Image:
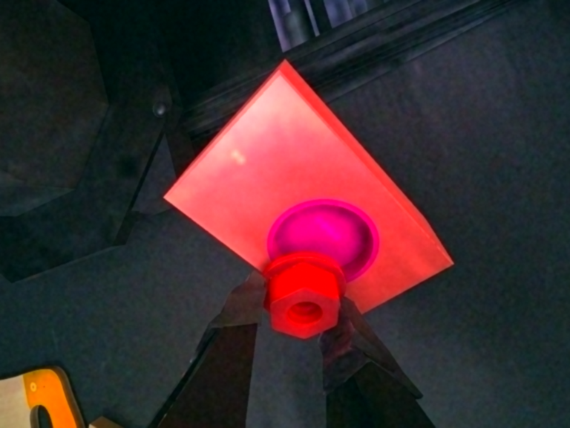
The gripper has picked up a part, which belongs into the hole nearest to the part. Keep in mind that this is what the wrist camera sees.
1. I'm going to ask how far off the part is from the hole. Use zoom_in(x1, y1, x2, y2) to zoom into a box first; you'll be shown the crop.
zoom_in(170, 160, 410, 400)
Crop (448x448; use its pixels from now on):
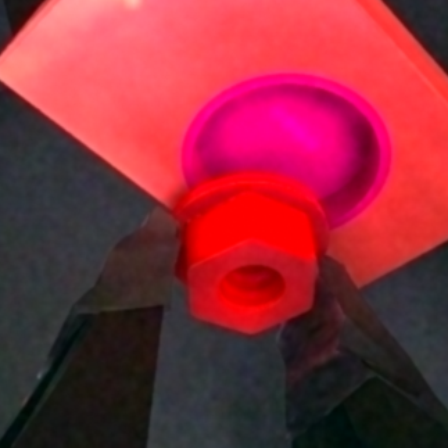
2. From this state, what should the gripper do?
Swing the part's tail end 6° to the left, pivoting on its leading end. Move the part 8.6 mm to the right and 14.1 mm nearer to the camera. Then guide it straight in.
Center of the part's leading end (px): (245,236)
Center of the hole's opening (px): (284,164)
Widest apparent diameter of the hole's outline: 188 px
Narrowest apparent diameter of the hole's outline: 147 px
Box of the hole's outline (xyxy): [191, 83, 379, 231]
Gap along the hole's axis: 6.1 mm
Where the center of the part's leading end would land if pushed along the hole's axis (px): (245,216)
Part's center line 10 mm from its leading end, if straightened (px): (245,274)
